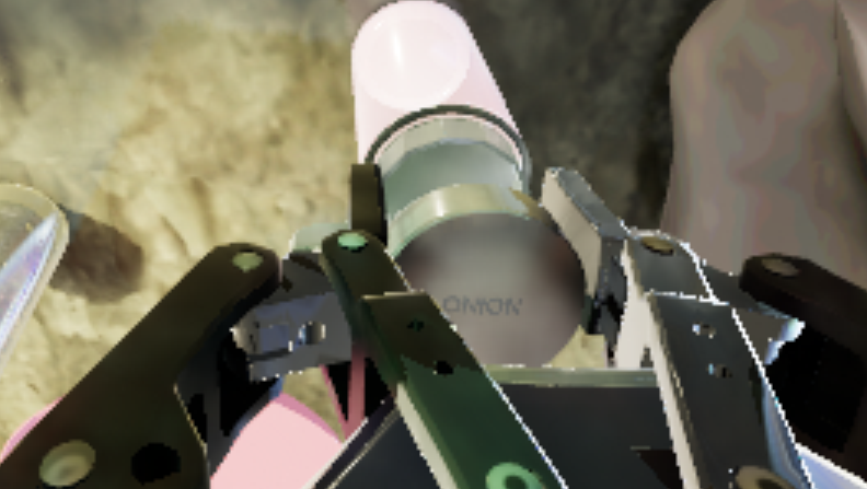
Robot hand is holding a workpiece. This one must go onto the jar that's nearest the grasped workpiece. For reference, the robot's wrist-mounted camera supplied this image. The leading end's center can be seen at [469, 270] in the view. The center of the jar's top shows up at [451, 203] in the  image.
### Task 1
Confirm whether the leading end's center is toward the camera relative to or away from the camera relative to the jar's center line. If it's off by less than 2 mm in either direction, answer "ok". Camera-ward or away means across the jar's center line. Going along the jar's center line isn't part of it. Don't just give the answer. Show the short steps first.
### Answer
Leading end at [469, 270], jar at [451, 203]
Gap along the axis ≈ 18.6 mm
Pushed straight on, it lands at [455, 219]
Its miss has a component of 16.9 px away from the camera
Scale that way ≈ 3.28 px/mm
Offset = 16.9 / 3.28 = 5.2 mm
So: away
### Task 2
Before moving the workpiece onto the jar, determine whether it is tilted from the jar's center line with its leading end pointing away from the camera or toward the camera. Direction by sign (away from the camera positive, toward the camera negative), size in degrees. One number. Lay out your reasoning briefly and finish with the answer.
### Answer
If it were straight, the workpiece would be seen about 43° from end-on
It's seen about 34° from end-on
Its rear end leans 43 - 34 = 9° toward the camera, so its leading end points away from the camera
So: 9
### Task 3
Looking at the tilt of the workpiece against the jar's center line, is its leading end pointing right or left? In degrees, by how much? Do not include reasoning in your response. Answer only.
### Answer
left, 3°
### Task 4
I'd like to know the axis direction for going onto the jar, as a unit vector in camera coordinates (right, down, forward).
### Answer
[0.01, -0.50, 0.86]
